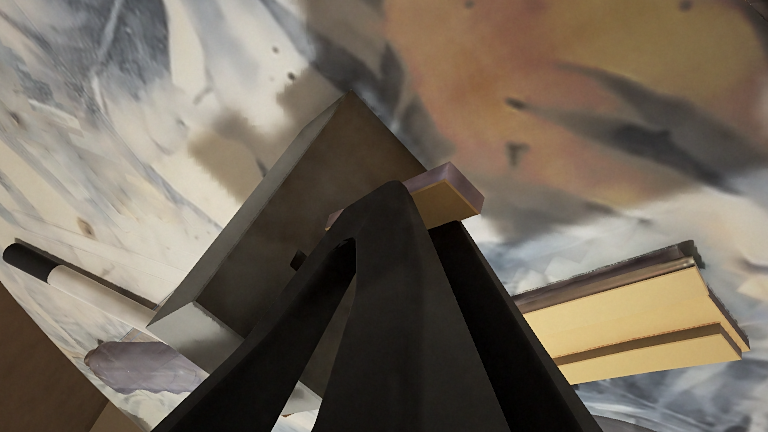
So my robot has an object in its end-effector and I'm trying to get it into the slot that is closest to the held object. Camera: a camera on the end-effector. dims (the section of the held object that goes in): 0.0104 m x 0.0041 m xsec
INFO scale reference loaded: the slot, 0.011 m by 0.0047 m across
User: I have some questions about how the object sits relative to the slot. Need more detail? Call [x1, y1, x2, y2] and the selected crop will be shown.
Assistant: [260, 140, 480, 360]
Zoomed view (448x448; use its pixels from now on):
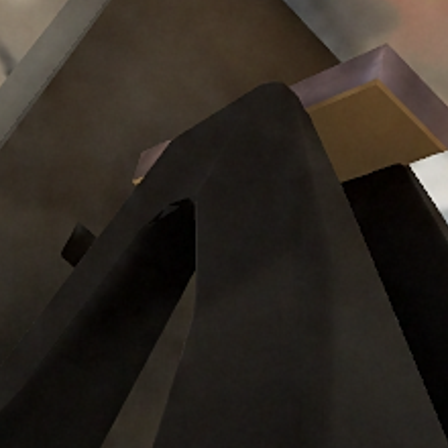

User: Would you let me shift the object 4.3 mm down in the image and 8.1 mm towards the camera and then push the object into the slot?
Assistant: No. Swing the object's tail end 5° up in the image, pivoting on its leading end. Twist it 8° clockwise, as seen from its tail end. Then make that move, and slide it straight in.
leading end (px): (163, 197)
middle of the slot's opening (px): (106, 270)
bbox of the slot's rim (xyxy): [57, 220, 153, 320]
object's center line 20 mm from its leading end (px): (299, 147)
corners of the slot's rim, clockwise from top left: (78, 220), (153, 287), (135, 320), (57, 253)
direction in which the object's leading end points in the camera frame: [-0.70, 0.26, 0.66]
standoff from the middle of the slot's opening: 3.9 mm
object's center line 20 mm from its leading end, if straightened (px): (291, 129)
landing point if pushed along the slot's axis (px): (141, 208)
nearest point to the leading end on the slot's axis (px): (128, 260)
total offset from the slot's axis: 9.1 mm
